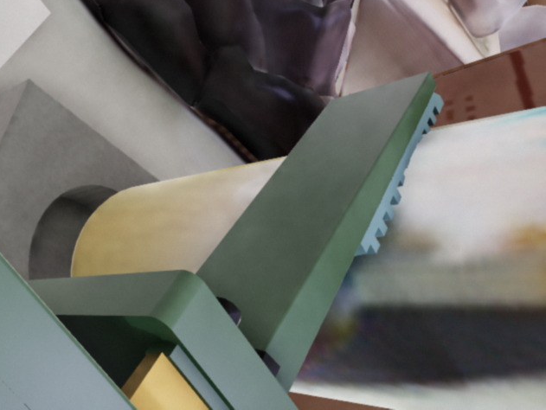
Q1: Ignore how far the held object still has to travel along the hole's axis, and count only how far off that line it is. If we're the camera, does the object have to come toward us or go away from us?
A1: toward us
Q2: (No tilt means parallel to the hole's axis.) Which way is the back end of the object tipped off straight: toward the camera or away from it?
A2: The back end is tipped toward the camera.
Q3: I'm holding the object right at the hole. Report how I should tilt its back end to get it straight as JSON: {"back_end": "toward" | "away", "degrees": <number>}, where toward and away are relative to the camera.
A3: {"back_end": "away", "degrees": 9}
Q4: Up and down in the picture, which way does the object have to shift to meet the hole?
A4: Up
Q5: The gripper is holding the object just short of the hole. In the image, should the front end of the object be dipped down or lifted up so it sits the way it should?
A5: down
